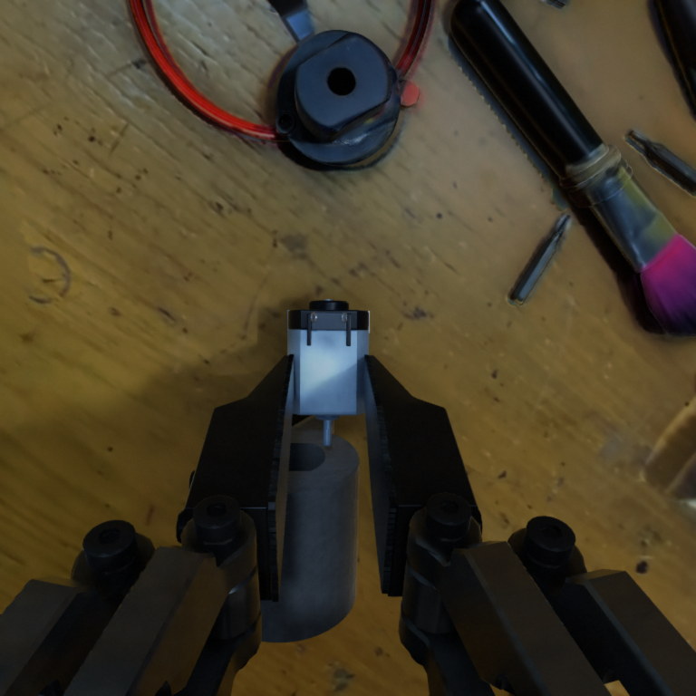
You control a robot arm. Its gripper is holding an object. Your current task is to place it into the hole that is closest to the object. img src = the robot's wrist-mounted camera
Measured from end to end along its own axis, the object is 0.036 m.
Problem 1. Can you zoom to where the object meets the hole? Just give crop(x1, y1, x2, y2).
crop(180, 250, 440, 510)
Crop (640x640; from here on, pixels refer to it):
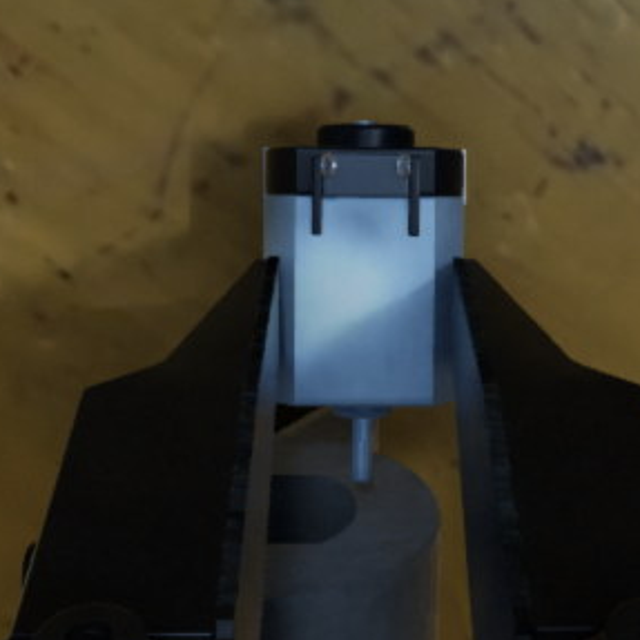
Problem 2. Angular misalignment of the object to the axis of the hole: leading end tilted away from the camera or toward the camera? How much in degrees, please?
Toward, 14°
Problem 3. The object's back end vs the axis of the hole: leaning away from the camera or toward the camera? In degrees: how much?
Away, 14°
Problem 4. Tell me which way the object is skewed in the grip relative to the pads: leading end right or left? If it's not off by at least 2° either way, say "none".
none
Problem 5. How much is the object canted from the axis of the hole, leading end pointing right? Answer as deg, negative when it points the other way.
-1
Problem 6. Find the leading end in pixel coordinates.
(361,481)
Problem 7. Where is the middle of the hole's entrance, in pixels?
(254,507)
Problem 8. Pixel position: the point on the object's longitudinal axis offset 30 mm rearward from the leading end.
(364,183)
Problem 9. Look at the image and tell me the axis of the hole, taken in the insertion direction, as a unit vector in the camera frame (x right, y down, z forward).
[-0.02, 0.96, 0.26]
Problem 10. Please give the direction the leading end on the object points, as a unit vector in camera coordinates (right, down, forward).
[-0.01, 1.00, 0.03]
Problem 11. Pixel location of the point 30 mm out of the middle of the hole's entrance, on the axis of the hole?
(250,220)
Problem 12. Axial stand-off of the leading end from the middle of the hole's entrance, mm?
3.0 mm
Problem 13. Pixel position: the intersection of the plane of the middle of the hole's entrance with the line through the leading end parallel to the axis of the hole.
(361,507)
